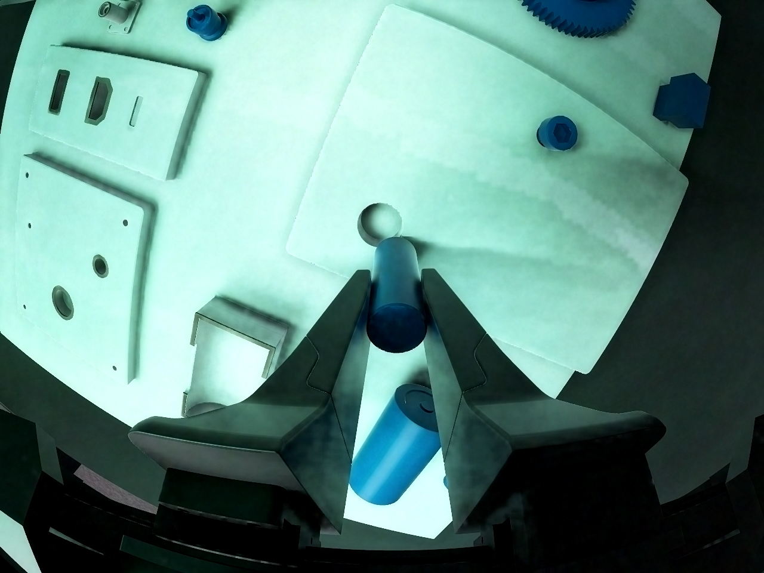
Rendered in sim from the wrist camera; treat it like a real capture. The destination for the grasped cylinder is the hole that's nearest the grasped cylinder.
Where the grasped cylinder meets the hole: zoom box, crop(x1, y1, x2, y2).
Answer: crop(270, 180, 470, 380)
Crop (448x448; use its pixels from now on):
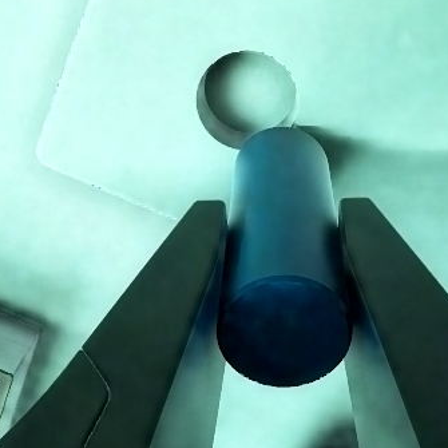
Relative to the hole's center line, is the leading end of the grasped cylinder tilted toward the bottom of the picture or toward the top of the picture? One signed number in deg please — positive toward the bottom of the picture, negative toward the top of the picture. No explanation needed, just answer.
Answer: -8.1
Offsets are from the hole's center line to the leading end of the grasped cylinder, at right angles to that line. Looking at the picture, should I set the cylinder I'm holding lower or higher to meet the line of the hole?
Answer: higher
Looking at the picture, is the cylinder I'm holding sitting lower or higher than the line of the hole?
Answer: lower
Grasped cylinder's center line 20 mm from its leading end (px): (282, 223)
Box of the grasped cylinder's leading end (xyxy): [234, 125, 328, 211]
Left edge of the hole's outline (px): (196, 100)
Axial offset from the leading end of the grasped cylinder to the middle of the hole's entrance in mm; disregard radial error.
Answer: Can't tell exactly from nearly end-on: probably 0 to 12 mm. A look from the side would help.
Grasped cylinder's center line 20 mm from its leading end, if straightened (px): (281, 204)
